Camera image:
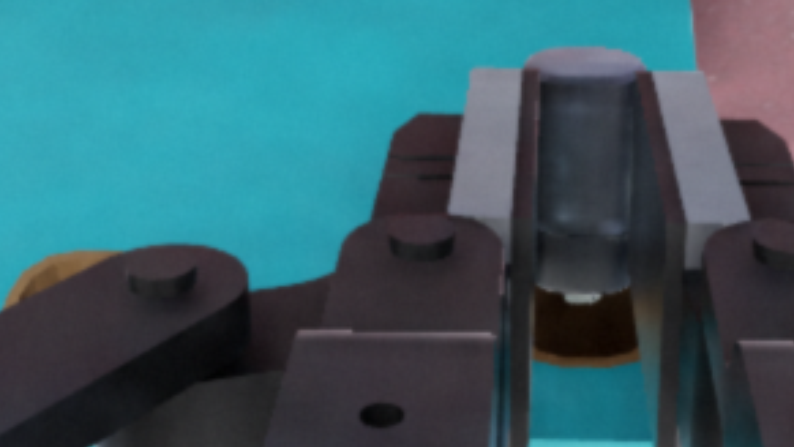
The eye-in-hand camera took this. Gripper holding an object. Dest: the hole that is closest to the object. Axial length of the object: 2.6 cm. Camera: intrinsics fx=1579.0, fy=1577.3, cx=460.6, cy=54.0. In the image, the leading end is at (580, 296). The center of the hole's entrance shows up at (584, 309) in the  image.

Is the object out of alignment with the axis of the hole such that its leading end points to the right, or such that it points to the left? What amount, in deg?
0°
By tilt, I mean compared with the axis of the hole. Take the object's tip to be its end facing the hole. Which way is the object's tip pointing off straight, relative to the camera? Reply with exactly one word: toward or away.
toward
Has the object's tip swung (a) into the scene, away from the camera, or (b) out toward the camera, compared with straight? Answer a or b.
b
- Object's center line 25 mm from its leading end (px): (585, 74)
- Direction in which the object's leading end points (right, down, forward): [0.01, 0.94, 0.33]
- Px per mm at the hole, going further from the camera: 7.3
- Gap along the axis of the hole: 0.3 cm
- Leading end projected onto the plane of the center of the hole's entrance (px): (580, 312)
